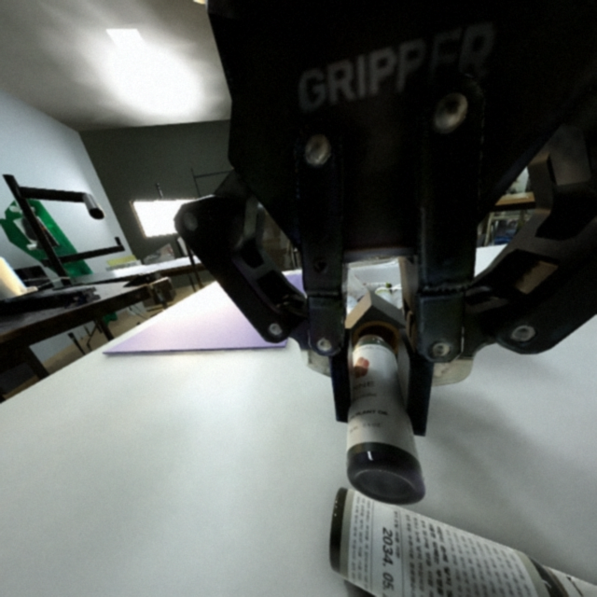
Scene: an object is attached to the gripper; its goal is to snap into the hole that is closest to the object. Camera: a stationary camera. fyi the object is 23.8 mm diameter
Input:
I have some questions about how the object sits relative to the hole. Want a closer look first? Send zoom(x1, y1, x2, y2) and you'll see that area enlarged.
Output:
zoom(210, 270, 500, 560)
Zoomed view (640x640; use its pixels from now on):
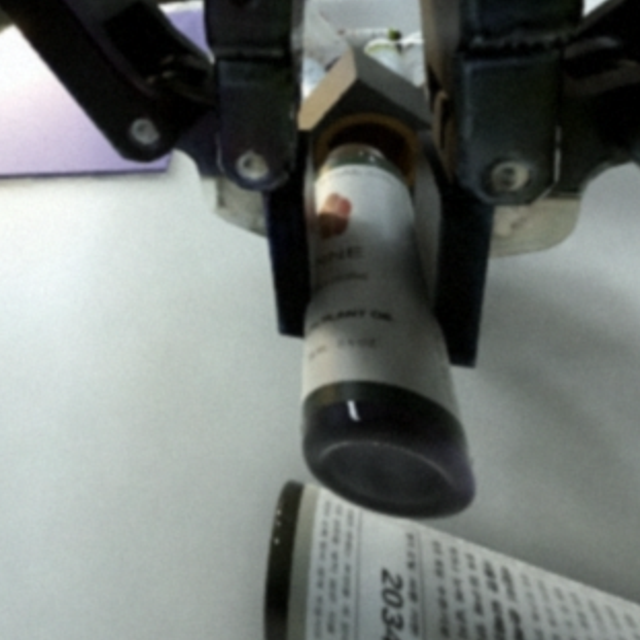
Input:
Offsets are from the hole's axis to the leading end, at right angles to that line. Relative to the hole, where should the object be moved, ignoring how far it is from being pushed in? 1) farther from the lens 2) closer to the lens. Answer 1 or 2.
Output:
1
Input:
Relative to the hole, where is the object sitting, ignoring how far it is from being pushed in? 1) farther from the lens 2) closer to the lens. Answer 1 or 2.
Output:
2
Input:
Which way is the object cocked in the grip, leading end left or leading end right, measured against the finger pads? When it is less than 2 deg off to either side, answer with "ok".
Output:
ok
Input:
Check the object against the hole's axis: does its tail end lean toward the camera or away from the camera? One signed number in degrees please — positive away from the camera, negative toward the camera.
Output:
4
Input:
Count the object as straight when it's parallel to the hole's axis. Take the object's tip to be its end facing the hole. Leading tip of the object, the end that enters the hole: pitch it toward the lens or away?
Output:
Away
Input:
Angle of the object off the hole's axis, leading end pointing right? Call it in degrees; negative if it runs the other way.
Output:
1
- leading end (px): [355, 166]
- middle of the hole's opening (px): [367, 158]
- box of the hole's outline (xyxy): [324, 122, 412, 192]
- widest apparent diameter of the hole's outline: 89 px
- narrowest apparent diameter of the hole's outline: 70 px
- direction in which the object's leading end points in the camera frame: [0.26, -0.44, 0.86]
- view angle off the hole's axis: 34 deg
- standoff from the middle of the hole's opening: 0.0076 m
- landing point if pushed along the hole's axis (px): [354, 151]
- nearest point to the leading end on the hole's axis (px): [369, 174]
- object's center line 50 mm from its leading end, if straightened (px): [373, 330]
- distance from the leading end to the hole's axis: 0.0043 m
